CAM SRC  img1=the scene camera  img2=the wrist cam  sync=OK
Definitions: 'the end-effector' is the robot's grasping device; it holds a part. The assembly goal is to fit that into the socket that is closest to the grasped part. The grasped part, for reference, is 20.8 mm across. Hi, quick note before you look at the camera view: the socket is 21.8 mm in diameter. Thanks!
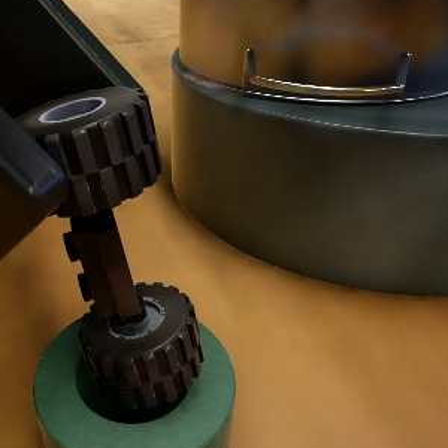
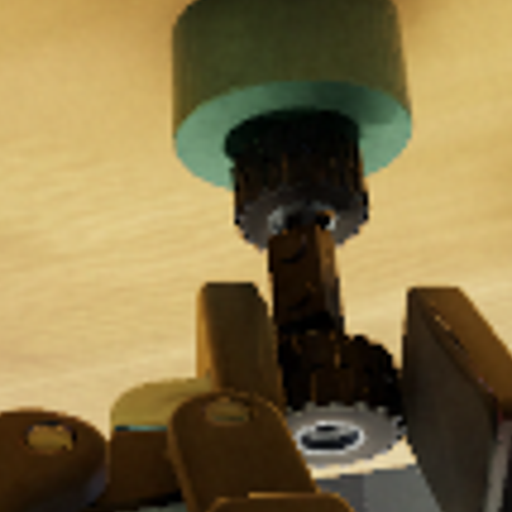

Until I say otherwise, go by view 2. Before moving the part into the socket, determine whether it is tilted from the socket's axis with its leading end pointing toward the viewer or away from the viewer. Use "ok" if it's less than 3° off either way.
Away
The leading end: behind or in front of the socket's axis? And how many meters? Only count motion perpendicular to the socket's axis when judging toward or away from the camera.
0.003 m behind
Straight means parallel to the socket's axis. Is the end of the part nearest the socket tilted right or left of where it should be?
left
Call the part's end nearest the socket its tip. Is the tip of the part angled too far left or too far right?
Too far left
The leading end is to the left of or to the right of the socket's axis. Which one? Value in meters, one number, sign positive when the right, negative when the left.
0.000
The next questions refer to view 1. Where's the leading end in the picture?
[148, 363]
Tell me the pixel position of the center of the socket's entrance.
[133, 371]
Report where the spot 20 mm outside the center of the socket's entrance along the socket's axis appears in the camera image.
[127, 291]
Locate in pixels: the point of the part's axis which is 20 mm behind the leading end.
[122, 277]
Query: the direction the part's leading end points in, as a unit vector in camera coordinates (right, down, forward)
[0.24, 0.85, 0.47]
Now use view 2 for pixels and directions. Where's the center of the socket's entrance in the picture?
[291, 142]
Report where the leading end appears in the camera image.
[295, 164]
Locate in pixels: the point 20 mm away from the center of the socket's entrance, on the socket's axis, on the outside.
[300, 257]
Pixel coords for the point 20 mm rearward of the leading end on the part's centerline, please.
[308, 266]
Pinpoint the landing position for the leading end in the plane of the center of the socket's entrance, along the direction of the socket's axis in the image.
[294, 151]
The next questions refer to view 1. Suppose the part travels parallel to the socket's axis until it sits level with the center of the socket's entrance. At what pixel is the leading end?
[148, 372]
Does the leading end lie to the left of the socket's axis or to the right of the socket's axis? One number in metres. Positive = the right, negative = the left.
0.003
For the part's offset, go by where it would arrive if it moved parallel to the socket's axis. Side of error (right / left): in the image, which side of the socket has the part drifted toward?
Right
